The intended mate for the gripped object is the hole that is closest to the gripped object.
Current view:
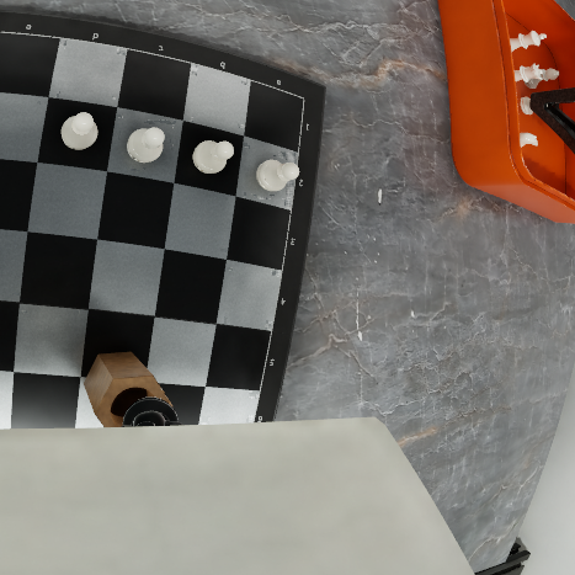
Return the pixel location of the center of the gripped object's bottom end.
(150, 419)

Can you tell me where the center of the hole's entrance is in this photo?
(134, 410)

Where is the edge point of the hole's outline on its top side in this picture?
(134, 387)

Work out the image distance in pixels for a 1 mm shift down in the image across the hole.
2.4

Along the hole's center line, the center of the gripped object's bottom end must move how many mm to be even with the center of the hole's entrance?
25.6 mm

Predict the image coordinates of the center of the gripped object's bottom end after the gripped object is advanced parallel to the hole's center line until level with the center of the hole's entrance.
(134, 397)

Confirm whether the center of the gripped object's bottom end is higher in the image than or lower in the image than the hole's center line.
Higher

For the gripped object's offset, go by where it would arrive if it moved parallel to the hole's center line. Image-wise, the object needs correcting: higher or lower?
Lower

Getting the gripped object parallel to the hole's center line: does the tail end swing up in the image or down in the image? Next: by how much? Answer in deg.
5 degrees up

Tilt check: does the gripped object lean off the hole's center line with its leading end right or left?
Right

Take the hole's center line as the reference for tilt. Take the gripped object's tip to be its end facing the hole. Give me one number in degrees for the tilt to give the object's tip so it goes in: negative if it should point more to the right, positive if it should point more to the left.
+12°

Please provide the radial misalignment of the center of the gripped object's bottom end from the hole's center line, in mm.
5.6
